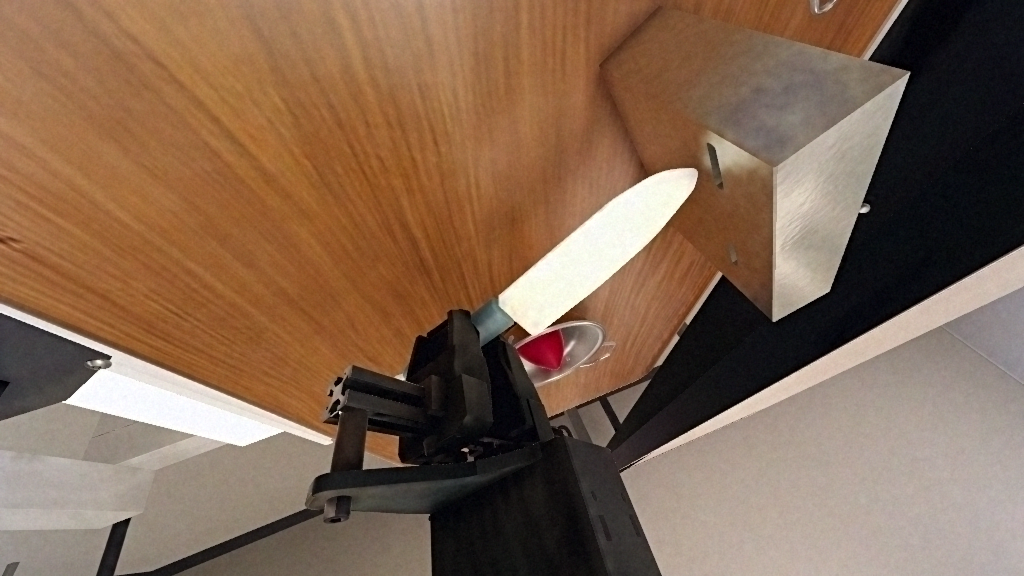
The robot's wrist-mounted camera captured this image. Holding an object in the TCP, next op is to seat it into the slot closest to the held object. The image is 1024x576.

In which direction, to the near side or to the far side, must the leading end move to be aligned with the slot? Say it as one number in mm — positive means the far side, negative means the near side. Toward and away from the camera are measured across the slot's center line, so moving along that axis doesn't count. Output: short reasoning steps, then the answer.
Leading end at [697, 171], slot at [715, 168]
Gap along the axis ≈ 1.8 mm
Pushed straight in, it lands at [702, 167]
Its miss has a component of 9.7 px to the far side
Scale that way ≈ 1.19 px/mm
Offset = 9.7 / 1.19 = 8.2 mm
Answer: -8.2
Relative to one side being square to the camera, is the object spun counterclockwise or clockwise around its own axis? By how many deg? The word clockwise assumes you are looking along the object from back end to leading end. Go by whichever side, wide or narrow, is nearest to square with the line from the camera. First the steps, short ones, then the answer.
Across its leading end, its midline runs from [693, 165] to [700, 177]
Square to the camera, that would run from [691, 165] to [702, 177]
So it's rolled about 31° clockwise
Answer: clockwise, 31 deg
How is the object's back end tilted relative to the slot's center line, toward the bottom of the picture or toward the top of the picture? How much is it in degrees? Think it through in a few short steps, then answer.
Leading end at [697, 171]
50 mm back along its center line: [574, 264]
If it were straight, that would be at [575, 264]
The difference has a component of 0.2 px toward the top of the picture
At about 2.64 px/mm, that's 0.2 / 2.64 = 0.1 mm
Its back end leans asin(0.1 / 50) = 0° that way
Answer: 0 deg
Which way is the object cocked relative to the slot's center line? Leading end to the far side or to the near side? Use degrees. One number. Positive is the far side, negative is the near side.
1
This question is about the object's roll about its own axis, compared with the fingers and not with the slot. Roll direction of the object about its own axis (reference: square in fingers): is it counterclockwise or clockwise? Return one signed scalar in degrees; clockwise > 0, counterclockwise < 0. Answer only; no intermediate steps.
-14
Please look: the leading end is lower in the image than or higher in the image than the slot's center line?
higher
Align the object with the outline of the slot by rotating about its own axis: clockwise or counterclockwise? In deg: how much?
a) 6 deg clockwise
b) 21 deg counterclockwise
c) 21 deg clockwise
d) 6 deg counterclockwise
c
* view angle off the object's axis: 73 deg
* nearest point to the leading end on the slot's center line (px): [710, 172]
